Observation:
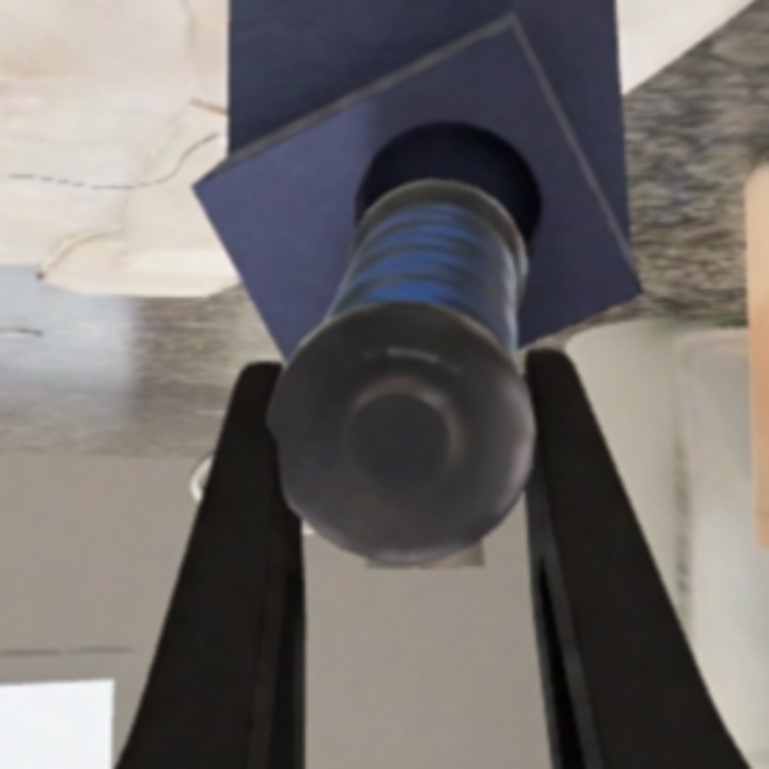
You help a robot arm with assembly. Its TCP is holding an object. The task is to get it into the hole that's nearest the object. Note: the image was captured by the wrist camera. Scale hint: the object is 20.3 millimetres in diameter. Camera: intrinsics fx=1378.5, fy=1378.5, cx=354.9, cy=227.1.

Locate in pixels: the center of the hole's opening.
[447, 214]
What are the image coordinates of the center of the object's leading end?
[437, 264]
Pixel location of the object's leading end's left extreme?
[350, 262]
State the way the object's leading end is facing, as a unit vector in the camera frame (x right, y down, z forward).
[0.11, -0.20, 0.97]
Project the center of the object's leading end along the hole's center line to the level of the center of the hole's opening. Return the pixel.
[446, 231]
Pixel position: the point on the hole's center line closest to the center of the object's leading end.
[439, 246]
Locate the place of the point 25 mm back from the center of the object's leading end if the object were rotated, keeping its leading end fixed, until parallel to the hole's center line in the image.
[421, 327]
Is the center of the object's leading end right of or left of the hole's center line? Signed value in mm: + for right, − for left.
0
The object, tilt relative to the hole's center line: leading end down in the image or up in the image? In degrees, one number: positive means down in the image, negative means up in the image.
1
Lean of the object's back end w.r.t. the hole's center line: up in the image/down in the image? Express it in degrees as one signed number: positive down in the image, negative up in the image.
-1
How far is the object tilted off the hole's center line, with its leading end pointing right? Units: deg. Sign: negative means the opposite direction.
-1
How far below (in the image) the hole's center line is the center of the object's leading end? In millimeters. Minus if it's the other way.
2
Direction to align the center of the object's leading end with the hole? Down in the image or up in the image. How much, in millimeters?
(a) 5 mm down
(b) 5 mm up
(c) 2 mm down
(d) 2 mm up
d
